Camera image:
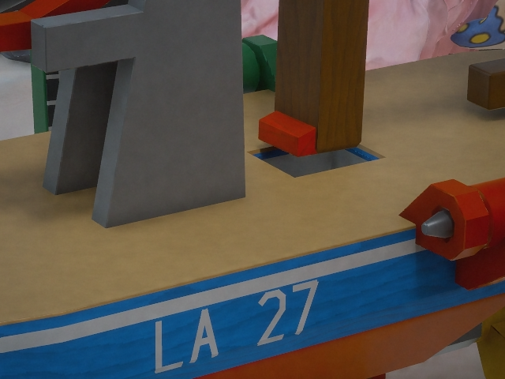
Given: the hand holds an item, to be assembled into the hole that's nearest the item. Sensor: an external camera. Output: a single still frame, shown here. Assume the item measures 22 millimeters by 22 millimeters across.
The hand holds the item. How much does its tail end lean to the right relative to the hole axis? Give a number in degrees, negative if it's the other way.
1

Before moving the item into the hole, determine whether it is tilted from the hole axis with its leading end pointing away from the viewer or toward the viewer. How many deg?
Toward, 3°

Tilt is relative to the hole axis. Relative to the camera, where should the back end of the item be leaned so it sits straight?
Toward the camera

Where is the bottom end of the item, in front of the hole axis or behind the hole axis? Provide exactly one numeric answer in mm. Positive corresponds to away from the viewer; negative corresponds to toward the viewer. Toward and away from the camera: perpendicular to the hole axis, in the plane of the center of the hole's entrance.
2

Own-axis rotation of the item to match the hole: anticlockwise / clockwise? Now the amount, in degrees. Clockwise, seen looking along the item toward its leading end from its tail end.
Clockwise, 1°
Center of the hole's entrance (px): (316, 154)
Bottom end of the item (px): (308, 143)
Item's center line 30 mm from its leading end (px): (312, 42)
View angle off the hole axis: 70°
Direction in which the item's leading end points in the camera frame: [-0.04, 0.95, 0.31]
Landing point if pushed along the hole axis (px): (307, 152)
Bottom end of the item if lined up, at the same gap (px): (316, 145)
